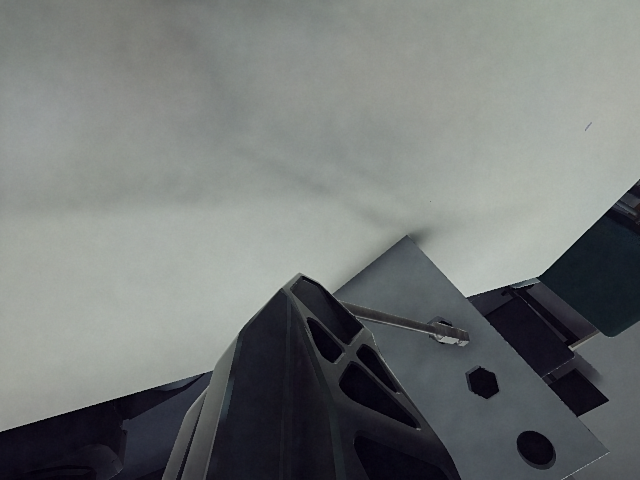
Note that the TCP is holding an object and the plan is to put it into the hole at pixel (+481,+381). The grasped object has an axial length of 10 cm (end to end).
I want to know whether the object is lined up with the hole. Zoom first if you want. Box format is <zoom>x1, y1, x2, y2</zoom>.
<zoom>380, 200, 580, 400</zoom>
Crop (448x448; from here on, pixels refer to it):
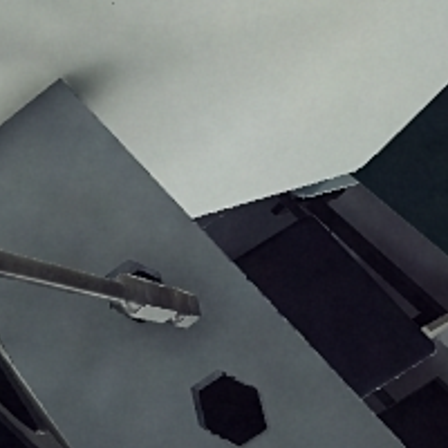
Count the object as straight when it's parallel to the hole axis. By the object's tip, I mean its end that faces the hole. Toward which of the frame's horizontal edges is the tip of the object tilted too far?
Toward the top edge
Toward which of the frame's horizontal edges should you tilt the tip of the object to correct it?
Toward the bottom edge
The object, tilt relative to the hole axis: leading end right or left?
Right
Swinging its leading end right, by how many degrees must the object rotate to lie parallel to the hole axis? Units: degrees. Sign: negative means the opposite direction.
-14
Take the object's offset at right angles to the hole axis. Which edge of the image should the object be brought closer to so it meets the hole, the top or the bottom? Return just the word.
bottom
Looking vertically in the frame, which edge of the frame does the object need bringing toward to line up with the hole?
The bottom edge
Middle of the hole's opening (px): [227, 407]
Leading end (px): [184, 308]
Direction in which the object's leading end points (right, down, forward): [0.69, 0.31, 0.65]
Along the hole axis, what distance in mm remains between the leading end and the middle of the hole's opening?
Can't tell exactly when looking along the axis: probably 9 to 26 mm. A look from the side would settle it.
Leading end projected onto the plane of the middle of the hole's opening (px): [192, 317]
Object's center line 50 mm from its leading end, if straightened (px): [130, 248]
